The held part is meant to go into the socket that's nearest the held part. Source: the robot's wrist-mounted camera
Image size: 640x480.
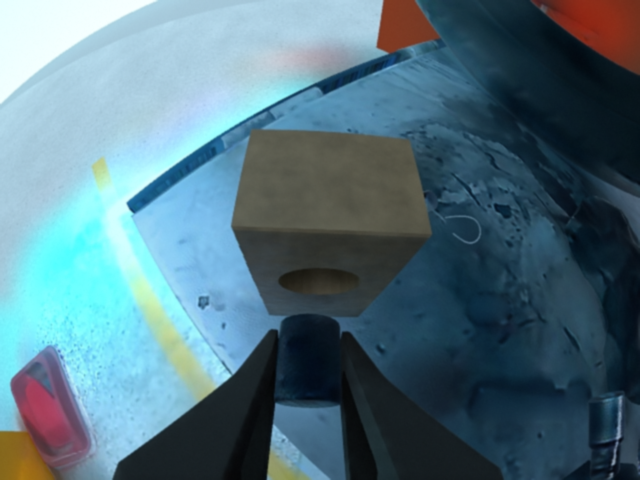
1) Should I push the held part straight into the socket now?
No. Swing the held part's back end 13° to the far side, pivoting on its leading end. Shift the held part 3.4 mm right and 19.6 mm to the near side. Then guide it straight in.
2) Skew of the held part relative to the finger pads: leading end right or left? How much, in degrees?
0°
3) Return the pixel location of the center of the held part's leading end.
[309, 325]
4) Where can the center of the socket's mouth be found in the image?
[319, 283]
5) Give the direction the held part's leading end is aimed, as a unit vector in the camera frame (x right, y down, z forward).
[0.01, -0.76, 0.65]
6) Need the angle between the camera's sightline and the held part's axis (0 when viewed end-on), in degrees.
67°
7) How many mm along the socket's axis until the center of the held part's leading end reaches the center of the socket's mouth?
11.5 mm
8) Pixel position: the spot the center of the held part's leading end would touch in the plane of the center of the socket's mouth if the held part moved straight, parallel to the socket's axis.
[310, 298]
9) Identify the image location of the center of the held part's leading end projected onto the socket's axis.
[319, 315]
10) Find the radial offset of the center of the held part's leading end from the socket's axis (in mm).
19.8 mm
